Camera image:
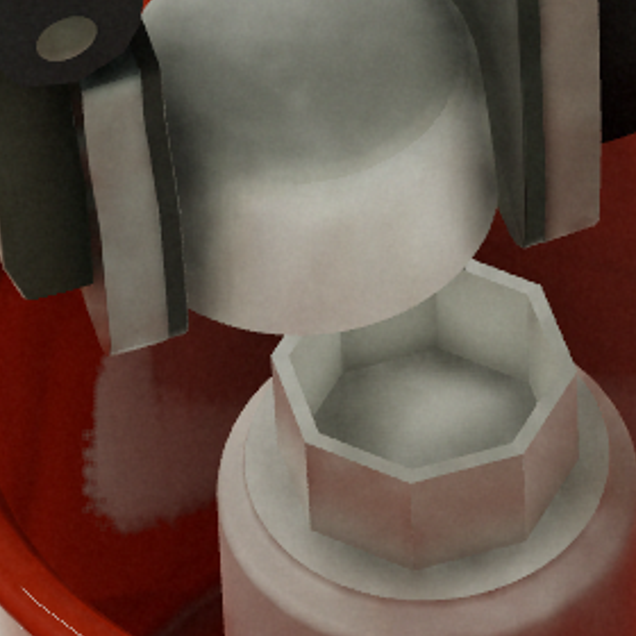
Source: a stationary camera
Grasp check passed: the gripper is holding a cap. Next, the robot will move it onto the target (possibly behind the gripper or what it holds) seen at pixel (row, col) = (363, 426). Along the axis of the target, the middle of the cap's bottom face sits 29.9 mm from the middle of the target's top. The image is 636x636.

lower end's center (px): [306, 183]
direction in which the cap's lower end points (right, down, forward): [0.06, 0.62, 0.79]
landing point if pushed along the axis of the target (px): [319, 410]
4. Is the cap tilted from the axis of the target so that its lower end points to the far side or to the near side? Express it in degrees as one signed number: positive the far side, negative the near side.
1
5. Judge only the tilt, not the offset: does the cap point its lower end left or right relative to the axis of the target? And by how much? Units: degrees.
right, 1 degree
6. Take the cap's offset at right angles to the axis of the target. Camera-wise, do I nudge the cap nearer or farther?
farther
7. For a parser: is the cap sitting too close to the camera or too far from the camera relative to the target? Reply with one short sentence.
It is too close to the camera.
